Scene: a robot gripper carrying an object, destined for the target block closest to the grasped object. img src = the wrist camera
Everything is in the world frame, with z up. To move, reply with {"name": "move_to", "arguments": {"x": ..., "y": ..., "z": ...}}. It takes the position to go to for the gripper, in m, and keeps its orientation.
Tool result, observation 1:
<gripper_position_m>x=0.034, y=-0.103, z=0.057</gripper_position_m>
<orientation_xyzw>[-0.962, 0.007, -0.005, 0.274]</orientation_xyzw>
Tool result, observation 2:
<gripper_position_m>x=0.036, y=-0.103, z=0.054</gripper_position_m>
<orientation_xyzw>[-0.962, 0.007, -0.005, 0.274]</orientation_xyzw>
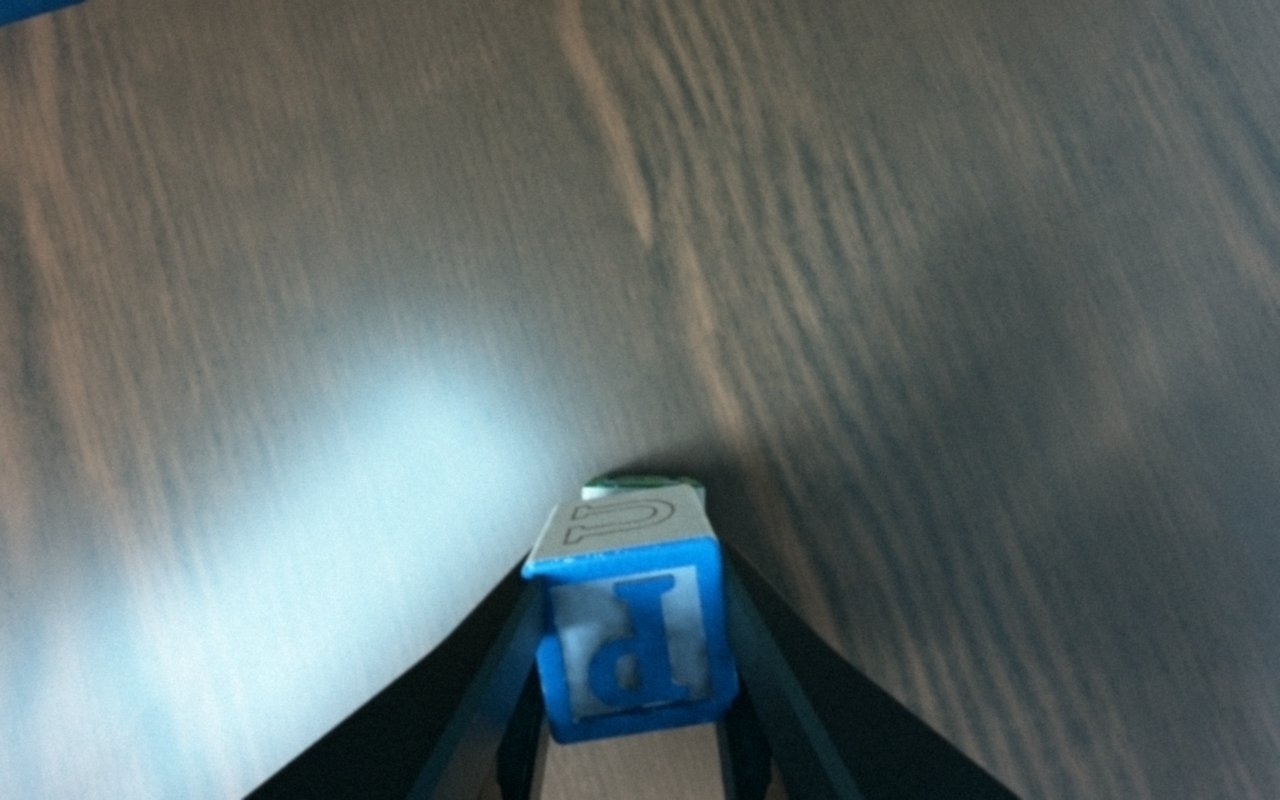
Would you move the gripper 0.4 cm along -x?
{"name": "move_to", "arguments": {"x": 0.032, "y": -0.103, "z": 0.054}}
